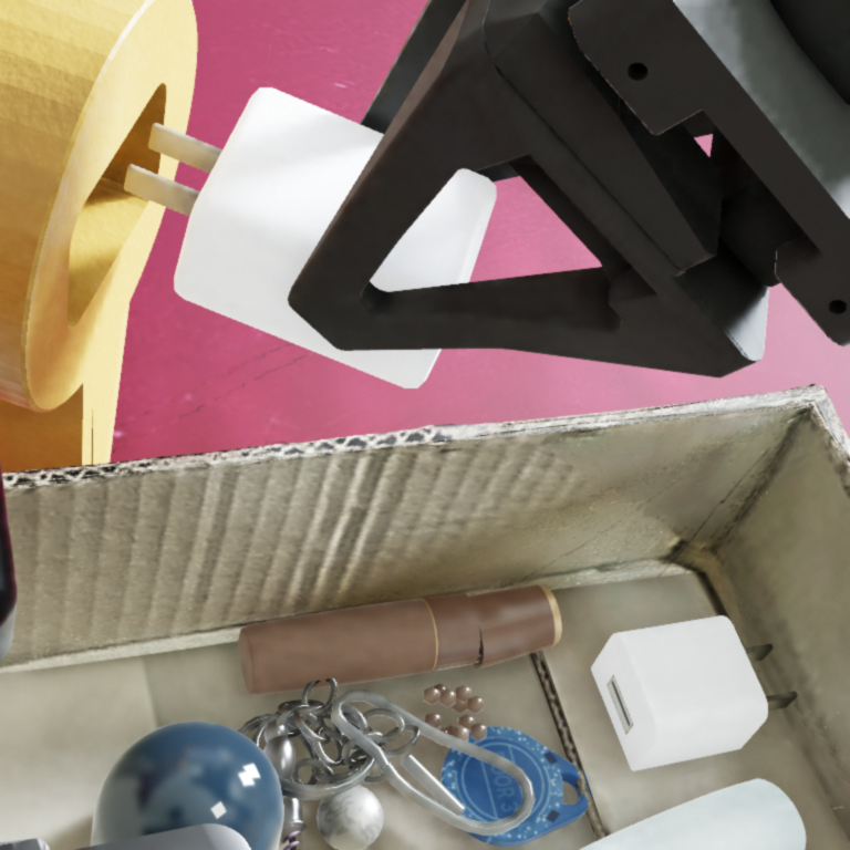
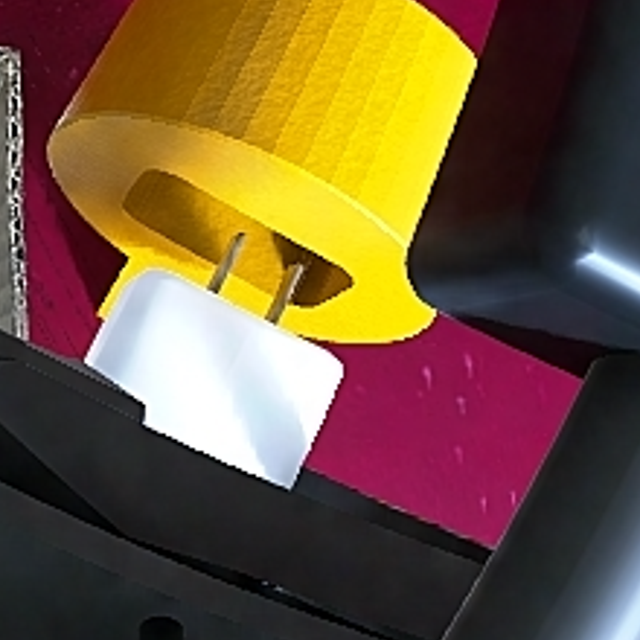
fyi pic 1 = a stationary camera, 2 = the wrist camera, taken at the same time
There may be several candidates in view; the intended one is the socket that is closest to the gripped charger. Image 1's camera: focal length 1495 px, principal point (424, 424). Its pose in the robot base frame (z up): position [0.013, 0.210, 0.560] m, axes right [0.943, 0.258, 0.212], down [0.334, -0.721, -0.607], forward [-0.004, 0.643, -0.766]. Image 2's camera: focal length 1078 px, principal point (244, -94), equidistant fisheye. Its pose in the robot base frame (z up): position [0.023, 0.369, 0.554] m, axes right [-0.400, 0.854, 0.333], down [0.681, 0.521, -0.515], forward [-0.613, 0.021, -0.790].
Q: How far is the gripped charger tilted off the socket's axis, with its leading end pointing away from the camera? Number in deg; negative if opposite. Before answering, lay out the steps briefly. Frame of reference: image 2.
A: Leading end at (268, 250)
30 mm back along its center line: (200, 391)
If it were straight, that would be at (202, 388)
The difference has a component of 3.6 px away from the camera
At about 1.31 px/mm, that's 3.6 / 1.31 = 2.7 mm
Its rear end leans asin(2.7 / 30) = 5° that way, so its leading end points towards the camera
Answer: -5
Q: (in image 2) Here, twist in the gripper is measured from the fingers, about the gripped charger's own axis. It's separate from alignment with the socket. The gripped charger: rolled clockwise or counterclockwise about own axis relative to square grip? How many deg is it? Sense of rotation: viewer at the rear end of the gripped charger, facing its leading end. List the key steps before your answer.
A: Across its leading end, its midline runs from (235, 233) to (299, 267)
Square in the fingers, that would run from (236, 233) to (299, 267)
So it's rolled about 2° counterclockwise
Answer: Counterclockwise, 2°
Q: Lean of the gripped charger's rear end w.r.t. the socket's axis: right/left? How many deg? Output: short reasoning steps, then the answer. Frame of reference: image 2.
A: Leading end at (268, 250)
30 mm back along its center line: (200, 391)
If it were straight, that would be at (202, 388)
The difference has a component of 0.2 px left
At about 5.58 px/mm, that's 0.2 / 5.58 = 0.0 mm
Its rear end leans asin(0.0 / 30) = 0° that way
Answer: 0°
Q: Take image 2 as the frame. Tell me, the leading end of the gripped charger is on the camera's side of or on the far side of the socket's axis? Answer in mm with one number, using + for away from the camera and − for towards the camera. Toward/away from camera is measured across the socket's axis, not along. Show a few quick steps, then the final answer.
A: Image 2: leading end at (268, 250), socket at (233, 244)
Image 1: leading end at (138, 155), socket at (118, 204)
Let g be the gap along the axis, d the offset away from image 2's camera, and s the offset to the right in image 2
s ≈ 6.5 mm
In image 2 it looks -1.6 mm out along the axis: 0.93 g + 0.37 d - 0.01 s = -1.6
In image 1 it looks -9.9 mm across the axis (down is positive): 0.54 d - 0.84 s = -9.9
Solving: g = 1.6 mm, d = -8.2 mm
Answer: -8.2
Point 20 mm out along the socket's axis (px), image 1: (218, 239)
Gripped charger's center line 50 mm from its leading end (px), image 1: (388, 257)
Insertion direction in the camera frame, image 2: [0.40, -0.68, 0.61]
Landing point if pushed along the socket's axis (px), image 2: (271, 243)
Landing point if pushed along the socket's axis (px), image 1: (130, 152)
